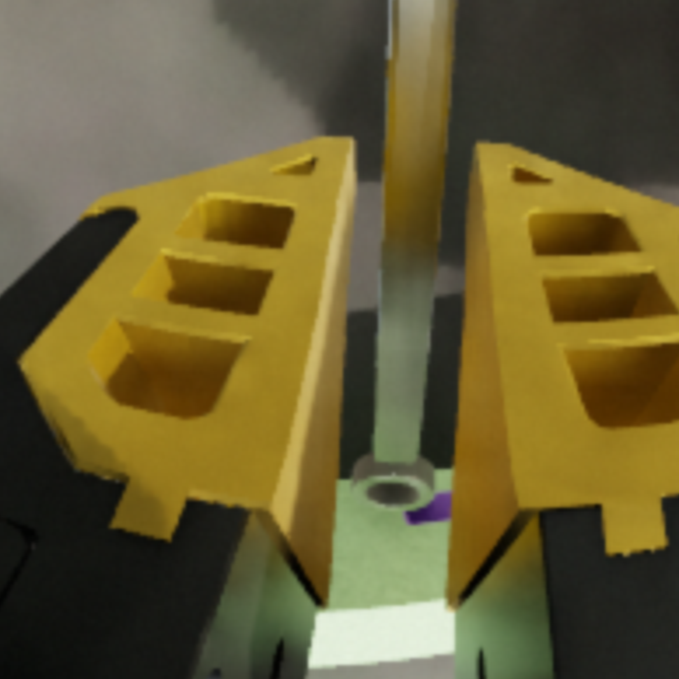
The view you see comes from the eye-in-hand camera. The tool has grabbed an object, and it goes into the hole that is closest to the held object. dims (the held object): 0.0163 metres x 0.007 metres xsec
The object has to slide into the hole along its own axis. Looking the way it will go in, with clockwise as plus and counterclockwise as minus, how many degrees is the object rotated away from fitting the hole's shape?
+12.4°
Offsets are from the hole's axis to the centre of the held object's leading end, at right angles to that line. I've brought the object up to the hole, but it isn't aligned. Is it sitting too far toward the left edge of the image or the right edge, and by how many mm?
The left edge, 11.0 mm
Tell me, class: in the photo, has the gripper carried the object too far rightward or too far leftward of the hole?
It has carried it too far leftward.
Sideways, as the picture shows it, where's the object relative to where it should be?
Too far left
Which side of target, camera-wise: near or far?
Near.
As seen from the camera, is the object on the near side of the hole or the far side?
near
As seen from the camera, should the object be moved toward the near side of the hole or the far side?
far
